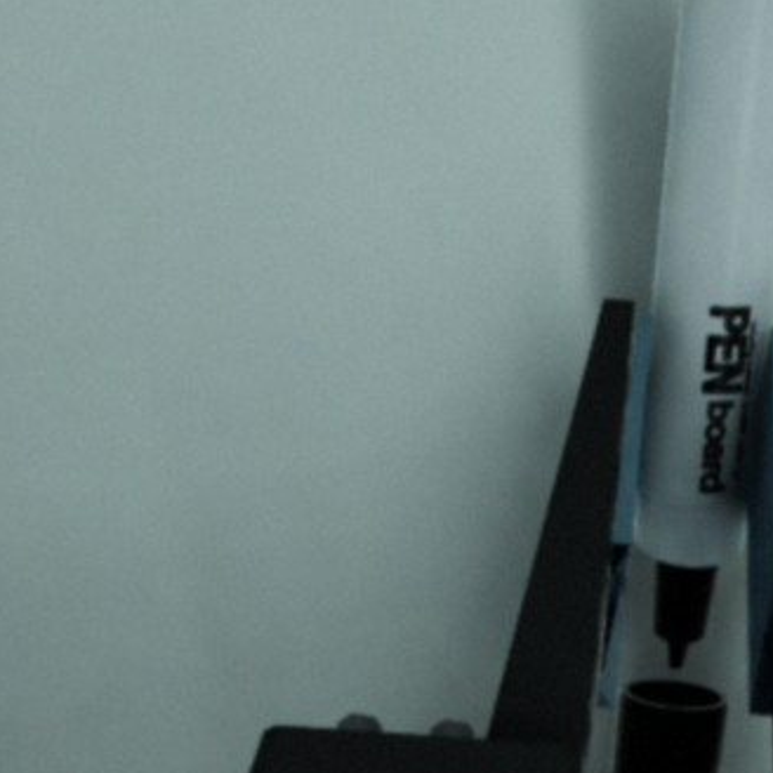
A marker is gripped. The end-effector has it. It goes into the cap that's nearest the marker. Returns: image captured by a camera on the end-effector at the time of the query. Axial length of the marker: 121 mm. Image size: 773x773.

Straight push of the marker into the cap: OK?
No. Swing the marker's tail end 20° away from the viewer, pivoting on its leading end. Then push it straight in.
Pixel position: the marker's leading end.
[675, 665]
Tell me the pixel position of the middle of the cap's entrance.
[674, 693]
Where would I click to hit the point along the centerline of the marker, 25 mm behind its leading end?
[692, 505]
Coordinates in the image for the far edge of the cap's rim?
[675, 681]
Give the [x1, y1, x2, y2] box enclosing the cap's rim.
[628, 680, 720, 707]
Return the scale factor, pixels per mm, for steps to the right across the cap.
6.9
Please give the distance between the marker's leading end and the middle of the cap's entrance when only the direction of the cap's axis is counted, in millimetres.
3.9
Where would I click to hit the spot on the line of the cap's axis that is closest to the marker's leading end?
[677, 665]
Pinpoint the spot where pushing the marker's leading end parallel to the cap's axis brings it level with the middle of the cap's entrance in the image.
[672, 693]
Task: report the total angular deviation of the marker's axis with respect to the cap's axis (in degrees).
20
